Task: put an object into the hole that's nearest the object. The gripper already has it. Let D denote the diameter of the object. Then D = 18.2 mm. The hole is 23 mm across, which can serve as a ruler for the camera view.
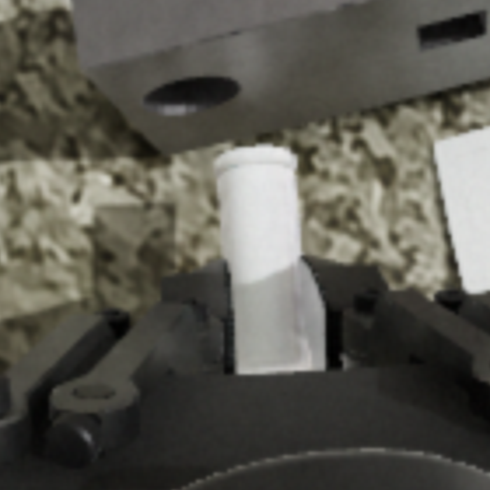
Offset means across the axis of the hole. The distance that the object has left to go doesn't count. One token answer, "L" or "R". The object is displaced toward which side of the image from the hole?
R

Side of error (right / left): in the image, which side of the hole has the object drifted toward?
Right

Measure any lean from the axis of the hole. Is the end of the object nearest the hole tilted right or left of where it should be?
right
